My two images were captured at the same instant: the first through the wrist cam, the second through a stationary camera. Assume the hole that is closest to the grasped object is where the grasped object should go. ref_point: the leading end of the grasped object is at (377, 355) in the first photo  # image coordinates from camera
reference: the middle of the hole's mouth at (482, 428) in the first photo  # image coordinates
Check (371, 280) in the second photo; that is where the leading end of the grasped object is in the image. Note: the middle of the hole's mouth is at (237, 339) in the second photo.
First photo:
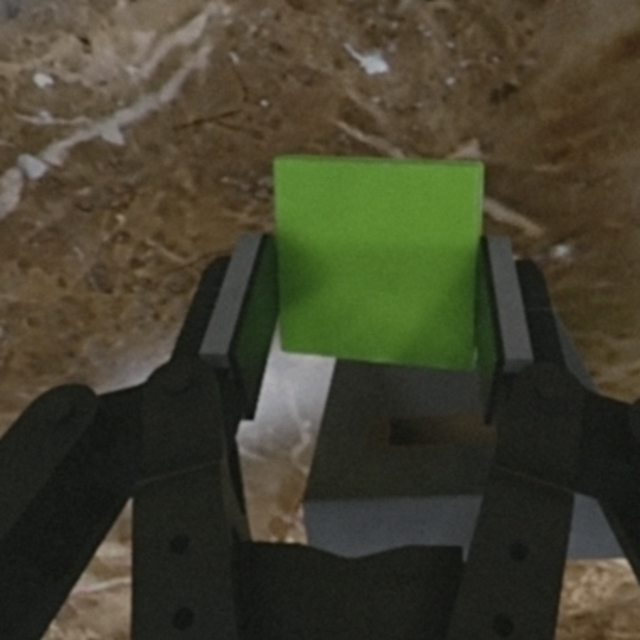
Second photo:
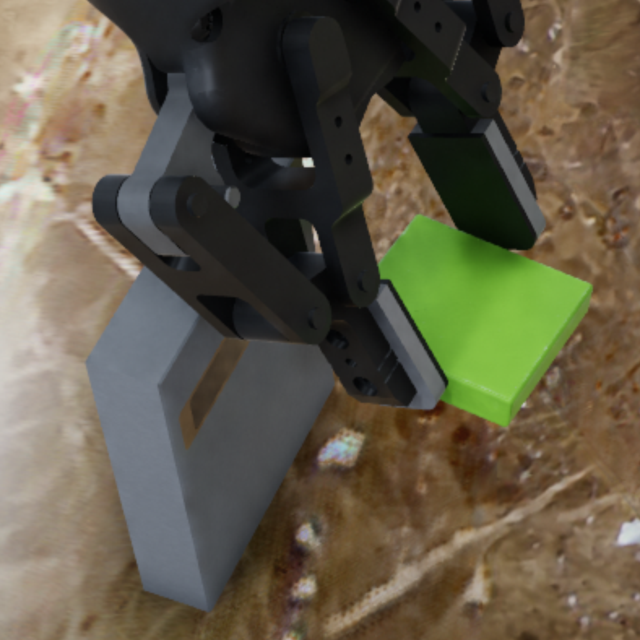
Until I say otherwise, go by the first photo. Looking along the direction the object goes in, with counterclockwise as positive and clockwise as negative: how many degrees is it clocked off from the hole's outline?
-10°
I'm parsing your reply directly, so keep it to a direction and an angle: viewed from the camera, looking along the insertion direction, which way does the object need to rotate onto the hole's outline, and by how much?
counterclockwise 10°
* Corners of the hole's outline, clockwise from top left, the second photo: (277, 249), (282, 280), (195, 431), (189, 401)
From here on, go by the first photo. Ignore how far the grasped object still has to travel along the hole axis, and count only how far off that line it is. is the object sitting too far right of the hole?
no
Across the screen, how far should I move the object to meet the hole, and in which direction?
26 mm to the right
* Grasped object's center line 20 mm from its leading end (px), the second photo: (444, 311)
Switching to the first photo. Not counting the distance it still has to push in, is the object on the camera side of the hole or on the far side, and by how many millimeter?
On the camera side, 3 mm.
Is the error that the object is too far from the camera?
No
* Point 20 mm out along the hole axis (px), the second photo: (311, 361)
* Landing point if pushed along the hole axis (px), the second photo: (280, 254)
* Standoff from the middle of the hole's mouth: 25 mm
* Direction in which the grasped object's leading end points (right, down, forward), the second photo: [-0.87, -0.39, 0.32]
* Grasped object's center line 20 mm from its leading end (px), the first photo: (378, 278)
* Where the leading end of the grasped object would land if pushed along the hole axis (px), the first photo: (384, 438)
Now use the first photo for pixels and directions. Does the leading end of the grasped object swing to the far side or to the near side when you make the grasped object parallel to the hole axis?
Far side
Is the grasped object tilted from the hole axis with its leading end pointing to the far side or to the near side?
Near side
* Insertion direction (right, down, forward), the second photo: [-0.89, -0.27, 0.36]
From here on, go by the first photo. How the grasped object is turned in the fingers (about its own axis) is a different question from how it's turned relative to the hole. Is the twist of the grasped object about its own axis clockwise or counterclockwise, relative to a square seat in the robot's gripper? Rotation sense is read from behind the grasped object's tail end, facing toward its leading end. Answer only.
Clockwise
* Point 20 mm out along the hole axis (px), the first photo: (481, 362)
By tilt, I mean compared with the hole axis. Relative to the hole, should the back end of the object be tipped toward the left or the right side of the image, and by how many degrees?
Toward the left side, 4 degrees
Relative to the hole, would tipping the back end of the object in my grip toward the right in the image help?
No
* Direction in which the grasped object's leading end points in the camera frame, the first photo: [-0.01, 0.97, 0.24]
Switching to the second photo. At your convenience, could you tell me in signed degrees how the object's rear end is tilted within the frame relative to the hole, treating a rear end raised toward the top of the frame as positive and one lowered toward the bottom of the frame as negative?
-7°
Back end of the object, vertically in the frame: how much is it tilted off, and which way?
7°, down
